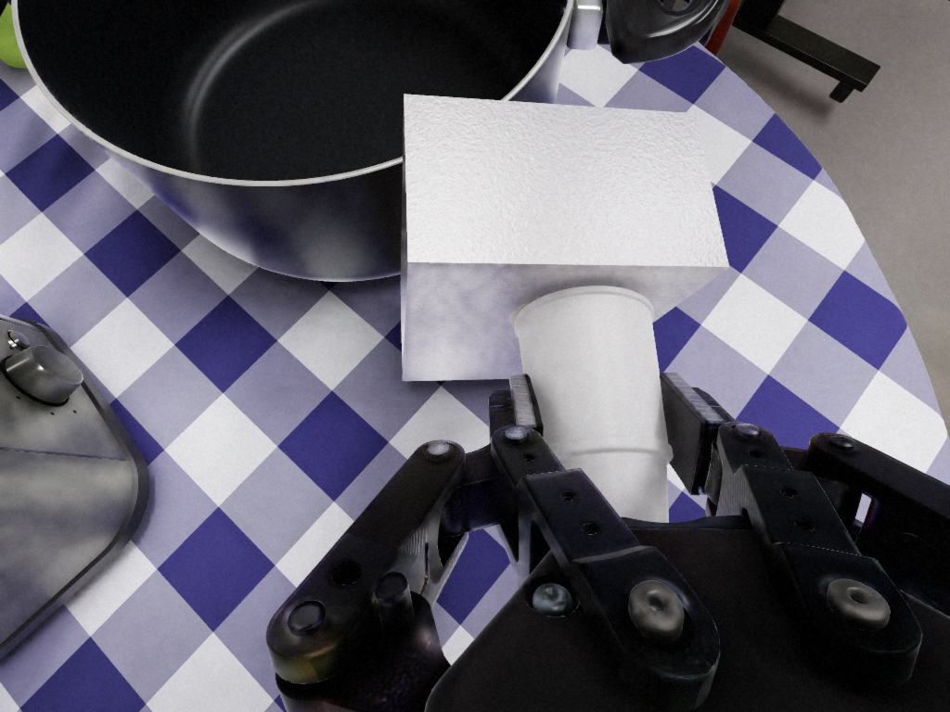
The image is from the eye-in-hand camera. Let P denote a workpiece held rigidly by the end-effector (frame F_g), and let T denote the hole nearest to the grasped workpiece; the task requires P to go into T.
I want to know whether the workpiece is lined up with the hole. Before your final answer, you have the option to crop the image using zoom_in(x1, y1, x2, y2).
zoom_in(440, 190, 830, 580)
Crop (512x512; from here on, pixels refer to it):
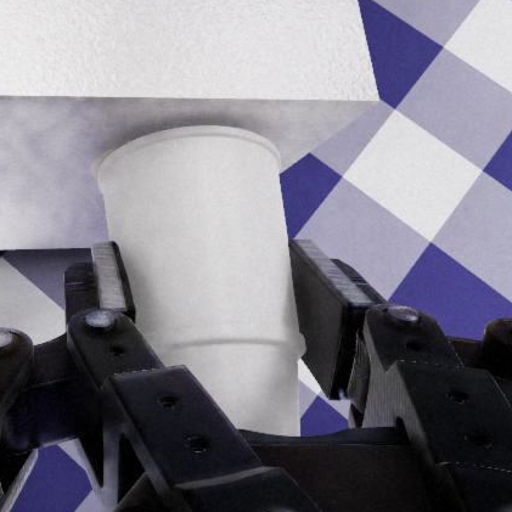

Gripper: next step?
Tilt the workpiece's rear end 8.8° away from the camera, pivoting on its leading end. Move the workpiece 2 mm left and 8 mm away from the camera. Then push it straight in.

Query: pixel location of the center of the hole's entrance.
[180, 163]

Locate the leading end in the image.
[186, 171]

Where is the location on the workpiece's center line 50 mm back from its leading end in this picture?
[211, 364]

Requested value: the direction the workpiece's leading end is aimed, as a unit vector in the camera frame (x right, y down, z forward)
[-0.02, -0.91, 0.42]

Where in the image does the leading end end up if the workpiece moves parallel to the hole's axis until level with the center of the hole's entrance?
[184, 152]

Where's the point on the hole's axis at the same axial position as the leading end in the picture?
[182, 181]

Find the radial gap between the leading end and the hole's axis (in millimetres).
8 mm
